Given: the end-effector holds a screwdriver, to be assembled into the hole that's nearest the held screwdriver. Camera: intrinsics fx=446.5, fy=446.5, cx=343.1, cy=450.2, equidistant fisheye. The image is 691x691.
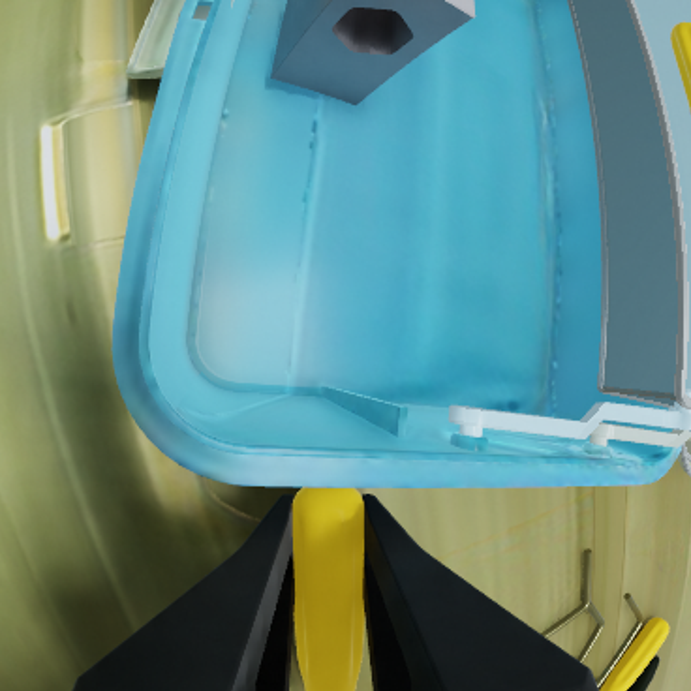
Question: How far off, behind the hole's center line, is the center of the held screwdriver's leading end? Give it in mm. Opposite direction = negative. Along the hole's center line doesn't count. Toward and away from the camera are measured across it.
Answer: -0.7
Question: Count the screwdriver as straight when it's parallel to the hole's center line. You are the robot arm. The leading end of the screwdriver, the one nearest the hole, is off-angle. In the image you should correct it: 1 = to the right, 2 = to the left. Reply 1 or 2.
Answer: 1
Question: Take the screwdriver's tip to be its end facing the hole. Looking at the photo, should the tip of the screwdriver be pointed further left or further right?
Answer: It should be pointed further right.
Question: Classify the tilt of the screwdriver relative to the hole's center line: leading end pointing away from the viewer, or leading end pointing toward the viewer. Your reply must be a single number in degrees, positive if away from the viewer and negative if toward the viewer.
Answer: -1
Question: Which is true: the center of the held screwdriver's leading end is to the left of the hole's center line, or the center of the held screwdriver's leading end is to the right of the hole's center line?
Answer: left
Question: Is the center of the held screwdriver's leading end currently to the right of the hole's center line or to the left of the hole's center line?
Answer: left
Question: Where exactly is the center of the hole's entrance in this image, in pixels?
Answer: (372, 32)
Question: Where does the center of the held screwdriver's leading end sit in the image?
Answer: (328, 482)
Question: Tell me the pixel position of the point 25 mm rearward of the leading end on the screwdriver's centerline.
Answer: (328, 578)
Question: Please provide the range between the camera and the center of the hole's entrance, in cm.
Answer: 14.9 cm
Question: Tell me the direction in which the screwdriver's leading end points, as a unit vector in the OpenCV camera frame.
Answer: [0.00, -0.99, -0.16]
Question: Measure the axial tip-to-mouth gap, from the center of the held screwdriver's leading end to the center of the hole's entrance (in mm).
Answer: 129.4 mm
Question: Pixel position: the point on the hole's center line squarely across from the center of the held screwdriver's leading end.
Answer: (336, 482)
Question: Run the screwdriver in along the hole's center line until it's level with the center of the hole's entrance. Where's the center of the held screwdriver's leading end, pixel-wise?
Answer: (365, 30)
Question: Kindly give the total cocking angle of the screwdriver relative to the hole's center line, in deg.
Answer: 4°
